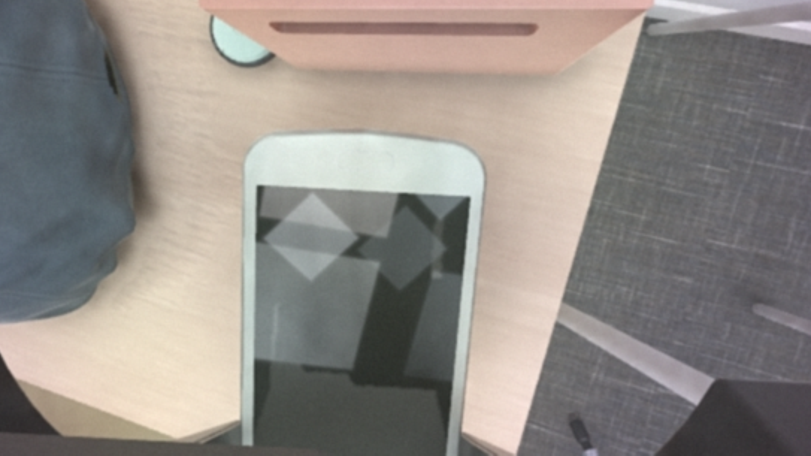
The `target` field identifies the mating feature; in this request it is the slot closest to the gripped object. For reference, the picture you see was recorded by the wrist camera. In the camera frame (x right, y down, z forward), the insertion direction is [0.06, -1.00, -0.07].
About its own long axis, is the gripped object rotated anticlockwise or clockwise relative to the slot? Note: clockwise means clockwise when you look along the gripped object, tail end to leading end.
clockwise

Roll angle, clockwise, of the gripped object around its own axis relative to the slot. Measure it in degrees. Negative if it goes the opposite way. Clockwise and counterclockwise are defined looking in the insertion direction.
+9

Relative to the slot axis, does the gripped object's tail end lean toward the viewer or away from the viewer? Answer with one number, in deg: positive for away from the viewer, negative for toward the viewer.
+6

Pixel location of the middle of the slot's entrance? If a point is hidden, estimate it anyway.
(397, 28)

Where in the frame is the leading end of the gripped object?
(366, 128)

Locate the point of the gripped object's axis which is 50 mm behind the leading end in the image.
(357, 300)

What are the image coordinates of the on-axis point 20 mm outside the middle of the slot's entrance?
(392, 104)

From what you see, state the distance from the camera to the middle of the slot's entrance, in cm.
13.2 cm

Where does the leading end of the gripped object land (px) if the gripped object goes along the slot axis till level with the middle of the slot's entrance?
(372, 28)

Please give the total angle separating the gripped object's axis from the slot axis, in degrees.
6°
